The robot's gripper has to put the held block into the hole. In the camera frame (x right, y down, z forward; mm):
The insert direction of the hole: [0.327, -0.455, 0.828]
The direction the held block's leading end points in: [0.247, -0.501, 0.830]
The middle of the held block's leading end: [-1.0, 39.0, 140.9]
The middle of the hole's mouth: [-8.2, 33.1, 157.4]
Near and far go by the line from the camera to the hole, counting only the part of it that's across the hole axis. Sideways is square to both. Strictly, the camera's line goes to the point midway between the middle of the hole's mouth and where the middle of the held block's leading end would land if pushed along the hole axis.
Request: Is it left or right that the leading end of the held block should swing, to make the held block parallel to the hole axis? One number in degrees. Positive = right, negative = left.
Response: 5

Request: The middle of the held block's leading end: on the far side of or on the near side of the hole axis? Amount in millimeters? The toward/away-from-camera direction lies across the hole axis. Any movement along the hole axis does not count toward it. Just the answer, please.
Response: 7.2 mm to the near side

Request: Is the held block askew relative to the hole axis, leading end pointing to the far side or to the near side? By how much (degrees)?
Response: 0°

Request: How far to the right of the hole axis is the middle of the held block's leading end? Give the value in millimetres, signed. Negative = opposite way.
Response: 10.6
